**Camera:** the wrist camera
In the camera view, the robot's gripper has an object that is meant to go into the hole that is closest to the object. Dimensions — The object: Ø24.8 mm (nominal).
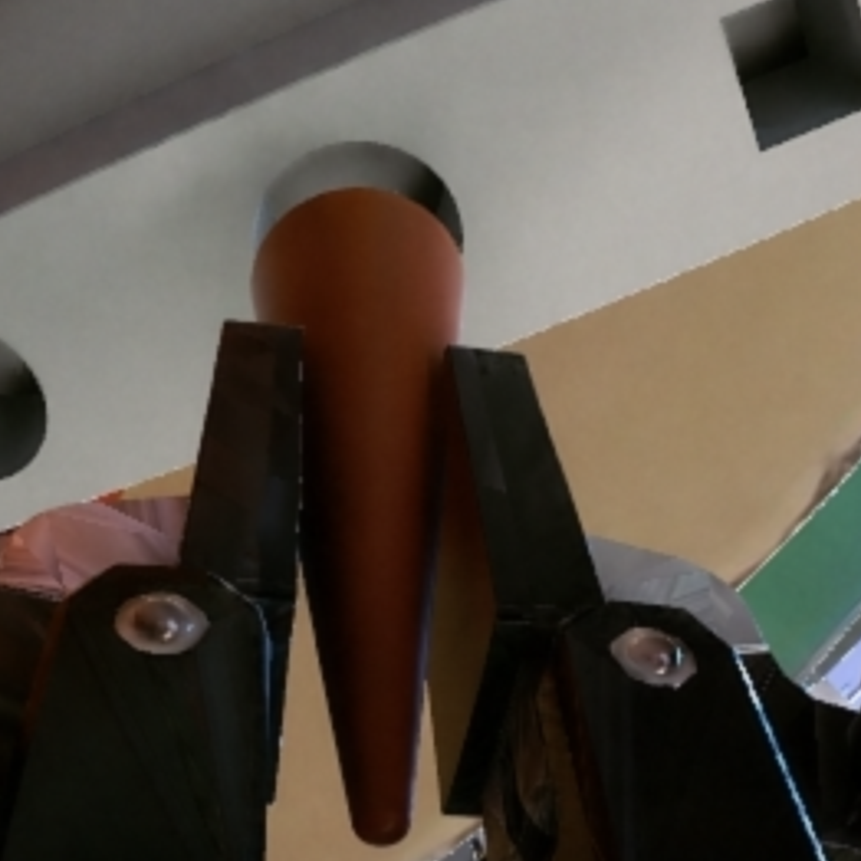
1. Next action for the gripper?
Shift the object 5 mm further from the camera. Then slide it straight in.
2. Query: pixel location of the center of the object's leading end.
[358, 288]
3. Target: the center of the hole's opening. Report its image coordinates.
[357, 242]
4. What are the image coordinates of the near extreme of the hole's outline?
[354, 141]
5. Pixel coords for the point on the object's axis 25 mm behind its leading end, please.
[362, 396]
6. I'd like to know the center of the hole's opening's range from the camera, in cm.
15.1 cm
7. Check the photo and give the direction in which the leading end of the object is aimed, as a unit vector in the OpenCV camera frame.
[-0.05, -0.35, 0.93]
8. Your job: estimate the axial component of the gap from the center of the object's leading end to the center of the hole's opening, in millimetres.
27
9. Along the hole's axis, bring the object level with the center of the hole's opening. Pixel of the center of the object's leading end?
[355, 206]
